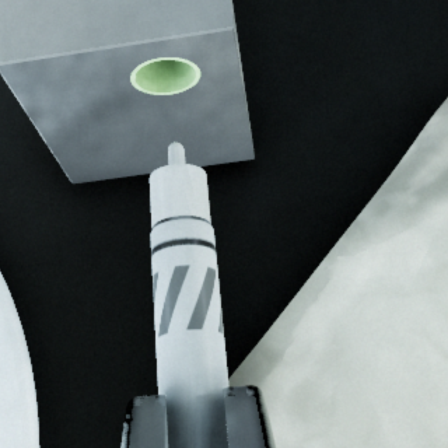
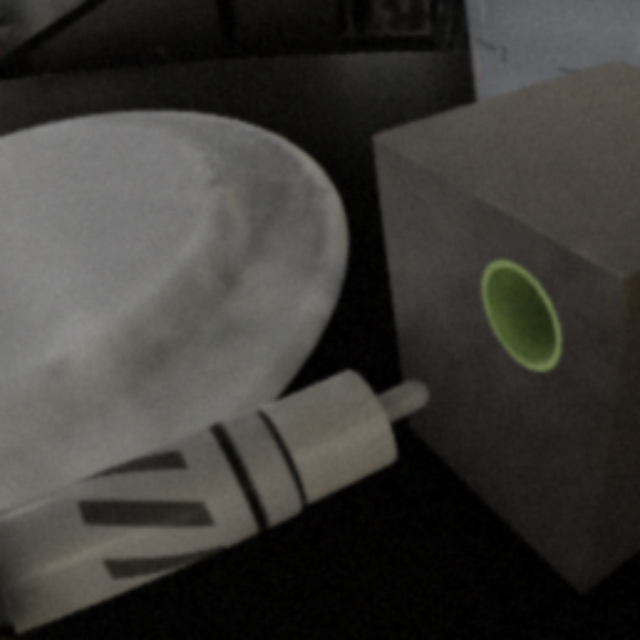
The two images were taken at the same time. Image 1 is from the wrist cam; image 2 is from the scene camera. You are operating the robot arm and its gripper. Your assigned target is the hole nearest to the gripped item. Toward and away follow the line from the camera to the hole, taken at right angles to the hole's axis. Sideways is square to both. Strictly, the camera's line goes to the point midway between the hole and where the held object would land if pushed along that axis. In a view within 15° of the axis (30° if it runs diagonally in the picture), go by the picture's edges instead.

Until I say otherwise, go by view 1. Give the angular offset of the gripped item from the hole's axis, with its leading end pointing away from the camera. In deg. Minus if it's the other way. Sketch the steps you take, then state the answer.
Leading end at (175, 143)
50 mm back along its center line: (195, 411)
If it were straight, that would be at (199, 412)
The difference has a component of 0.7 px toward the camera
At about 1.06 px/mm, that's 0.7 / 1.06 = 0.7 mm
Its back end leans asin(0.7 / 50) = 1° that way, so its leading end points away from the camera
=> +1

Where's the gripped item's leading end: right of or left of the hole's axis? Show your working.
Leading end at (175, 143), hole at (165, 76)
Gap along the axis ≈ 13.9 mm
Pushed straight in, it lands at (170, 83)
Its miss has a component of 4.3 px right
Scale that way ≈ 4.87 px/mm
Offset = 4.3 / 4.87 = 0.9 mm
=> right

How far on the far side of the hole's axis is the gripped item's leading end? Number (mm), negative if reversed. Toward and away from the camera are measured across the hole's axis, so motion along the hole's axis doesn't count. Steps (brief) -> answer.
View 1: leading end at (175, 143), hole at (165, 76)
View 2: leading end at (426, 389), hole at (519, 316)
Let g be the gap along the axis, d the offset away from view 1's camera, and s the offset to the right in view 1
s ≈ 0.9 mm
In view 1 it looks 13.2 mm out along the axis: 0.85 g + 0.53 d = 13.2
In view 2 it looks 2.4 mm across the axis (down is positive): 0.61 d + 0.79 s = 2.4
Solving: g = 13.8 mm, d = 2.8 mm
=> +2.8
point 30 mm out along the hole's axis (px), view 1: (177, 214)
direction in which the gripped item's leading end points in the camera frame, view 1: [-0.06, -0.84, 0.54]
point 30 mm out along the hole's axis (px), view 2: (289, 432)
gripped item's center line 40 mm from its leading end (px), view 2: (83, 543)
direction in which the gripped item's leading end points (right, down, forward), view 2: [0.83, -0.32, 0.45]
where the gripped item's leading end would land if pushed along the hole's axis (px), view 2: (522, 337)
